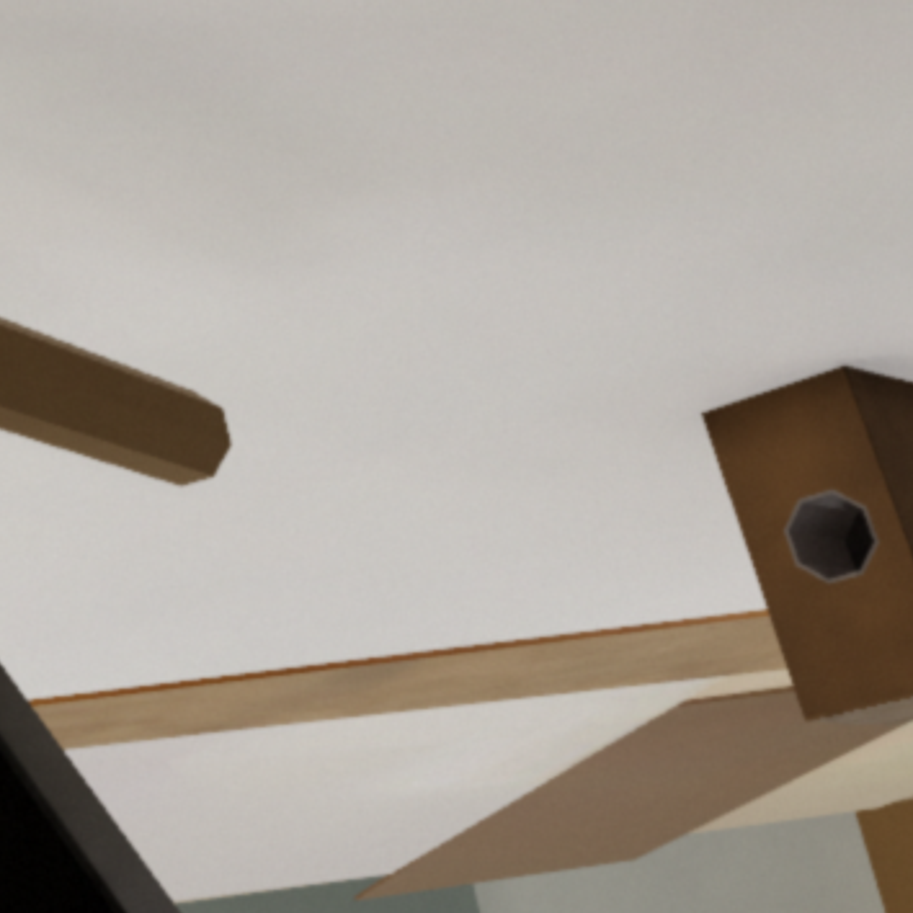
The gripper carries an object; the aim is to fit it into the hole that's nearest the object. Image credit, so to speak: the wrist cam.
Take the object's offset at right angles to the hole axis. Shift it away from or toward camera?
Toward

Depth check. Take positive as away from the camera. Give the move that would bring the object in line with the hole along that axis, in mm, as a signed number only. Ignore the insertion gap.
-3.2

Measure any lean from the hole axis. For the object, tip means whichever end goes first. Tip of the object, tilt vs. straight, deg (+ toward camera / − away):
-11°

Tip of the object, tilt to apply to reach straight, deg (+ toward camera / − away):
11°

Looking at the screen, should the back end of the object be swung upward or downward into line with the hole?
downward

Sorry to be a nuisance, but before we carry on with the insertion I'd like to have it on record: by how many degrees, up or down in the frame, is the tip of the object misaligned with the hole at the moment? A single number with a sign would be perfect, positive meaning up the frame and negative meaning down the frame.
-5°
